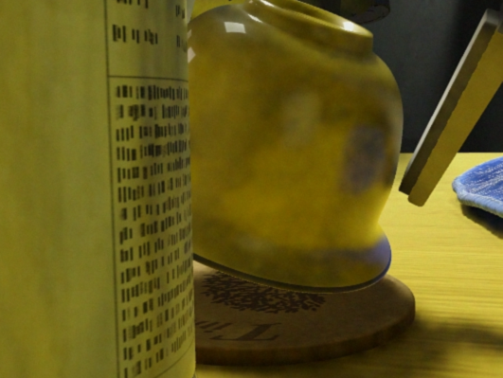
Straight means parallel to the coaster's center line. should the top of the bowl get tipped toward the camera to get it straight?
no
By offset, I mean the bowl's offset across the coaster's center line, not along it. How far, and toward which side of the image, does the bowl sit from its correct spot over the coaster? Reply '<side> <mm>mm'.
left 1mm
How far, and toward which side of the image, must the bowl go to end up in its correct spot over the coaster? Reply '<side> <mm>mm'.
right 1mm
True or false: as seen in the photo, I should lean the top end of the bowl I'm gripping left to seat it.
True
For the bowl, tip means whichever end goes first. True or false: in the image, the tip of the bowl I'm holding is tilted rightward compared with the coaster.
False
